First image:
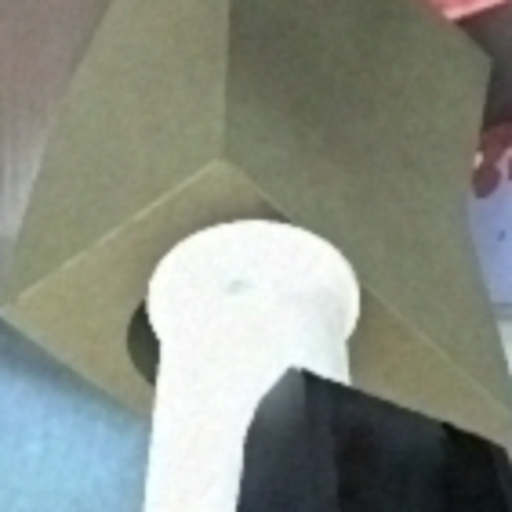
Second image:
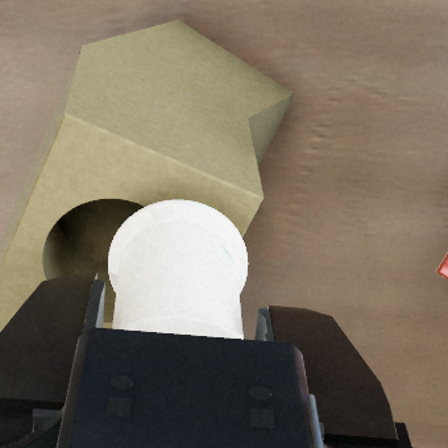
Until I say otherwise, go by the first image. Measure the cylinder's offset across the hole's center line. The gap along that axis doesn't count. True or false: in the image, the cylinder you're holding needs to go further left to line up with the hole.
True

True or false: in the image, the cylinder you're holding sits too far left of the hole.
False

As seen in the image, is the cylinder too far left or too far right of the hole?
Too far right

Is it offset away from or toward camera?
Toward

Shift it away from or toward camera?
Away
